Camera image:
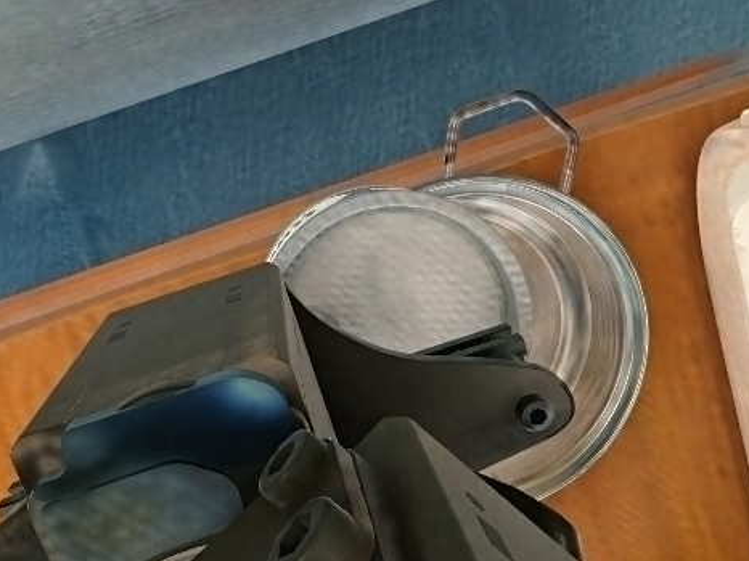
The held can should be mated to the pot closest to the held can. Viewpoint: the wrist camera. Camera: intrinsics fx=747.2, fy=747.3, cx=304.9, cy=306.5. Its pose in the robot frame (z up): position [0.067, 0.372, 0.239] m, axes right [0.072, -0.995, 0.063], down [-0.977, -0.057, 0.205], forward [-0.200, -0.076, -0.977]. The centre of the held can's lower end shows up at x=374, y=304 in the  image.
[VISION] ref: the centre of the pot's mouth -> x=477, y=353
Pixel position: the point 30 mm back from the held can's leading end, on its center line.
x=393, y=329
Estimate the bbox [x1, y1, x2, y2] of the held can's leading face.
[257, 184, 490, 416]
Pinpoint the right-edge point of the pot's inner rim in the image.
x=644, y=350
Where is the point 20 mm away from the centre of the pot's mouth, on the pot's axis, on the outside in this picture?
x=499, y=374
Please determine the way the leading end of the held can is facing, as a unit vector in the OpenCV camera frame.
[-0.06, -0.20, 0.98]
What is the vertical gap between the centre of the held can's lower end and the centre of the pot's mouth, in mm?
3 mm
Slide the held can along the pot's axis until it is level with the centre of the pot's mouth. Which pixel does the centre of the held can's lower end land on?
x=373, y=302
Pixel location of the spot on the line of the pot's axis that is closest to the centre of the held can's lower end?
x=480, y=356
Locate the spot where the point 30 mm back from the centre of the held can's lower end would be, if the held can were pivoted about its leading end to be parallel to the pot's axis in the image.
x=394, y=330
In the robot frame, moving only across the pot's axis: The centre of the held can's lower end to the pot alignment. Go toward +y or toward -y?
-y
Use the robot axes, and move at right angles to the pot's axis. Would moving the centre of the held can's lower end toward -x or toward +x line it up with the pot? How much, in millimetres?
-x, 13 mm
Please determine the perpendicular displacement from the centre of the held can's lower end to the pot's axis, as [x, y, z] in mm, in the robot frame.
[-13.1, -31.4, 0.0]
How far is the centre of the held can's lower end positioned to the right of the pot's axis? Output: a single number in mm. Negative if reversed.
-30
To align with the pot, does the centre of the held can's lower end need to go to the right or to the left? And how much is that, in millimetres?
Right, 30 mm
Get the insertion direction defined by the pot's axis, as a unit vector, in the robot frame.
[0.00, 0.00, -1.00]
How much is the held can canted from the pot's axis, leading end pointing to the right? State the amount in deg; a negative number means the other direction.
0
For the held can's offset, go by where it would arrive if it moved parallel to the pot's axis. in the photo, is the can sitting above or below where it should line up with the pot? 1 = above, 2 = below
1
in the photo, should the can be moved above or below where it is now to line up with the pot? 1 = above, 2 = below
2
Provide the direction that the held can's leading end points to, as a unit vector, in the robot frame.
[-0.01, -0.01, -1.00]
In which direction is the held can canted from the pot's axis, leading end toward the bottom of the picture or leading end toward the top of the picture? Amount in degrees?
0°
